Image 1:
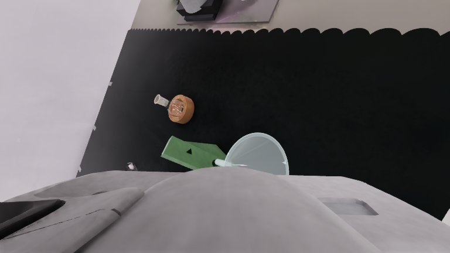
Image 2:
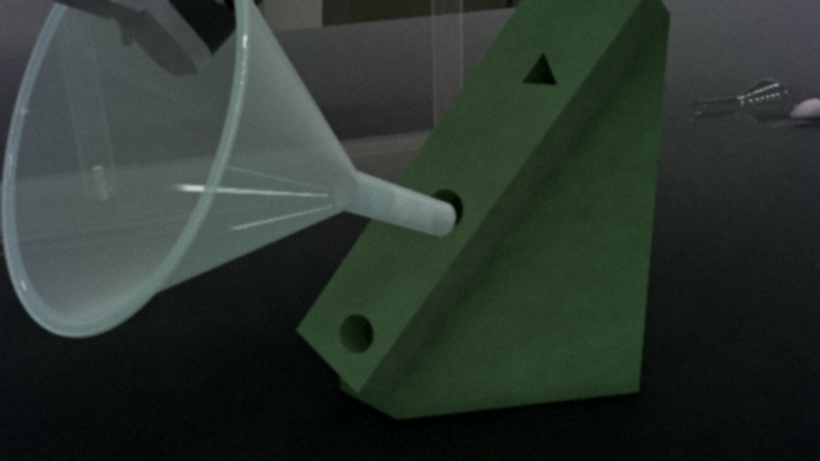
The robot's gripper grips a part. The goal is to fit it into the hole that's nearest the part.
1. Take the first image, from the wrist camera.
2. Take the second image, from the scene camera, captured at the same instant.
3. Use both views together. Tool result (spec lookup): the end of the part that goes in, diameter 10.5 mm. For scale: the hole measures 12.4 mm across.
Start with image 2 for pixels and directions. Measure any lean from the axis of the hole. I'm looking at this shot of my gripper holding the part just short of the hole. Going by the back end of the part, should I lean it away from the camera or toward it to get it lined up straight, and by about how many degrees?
Toward the camera, 15°

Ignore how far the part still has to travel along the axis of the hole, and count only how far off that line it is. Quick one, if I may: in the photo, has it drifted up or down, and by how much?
Down, 3.0 mm

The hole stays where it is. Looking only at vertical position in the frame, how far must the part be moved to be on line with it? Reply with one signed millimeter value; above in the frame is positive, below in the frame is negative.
+3.0 mm

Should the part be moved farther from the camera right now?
Yes

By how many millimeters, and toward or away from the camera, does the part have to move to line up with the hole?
1.5 mm away from the camera.

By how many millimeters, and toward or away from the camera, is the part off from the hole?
1.5 mm toward the camera.

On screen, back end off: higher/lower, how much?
Higher, 5°

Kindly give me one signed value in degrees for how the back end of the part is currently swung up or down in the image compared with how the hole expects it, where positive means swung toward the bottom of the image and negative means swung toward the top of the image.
-5°
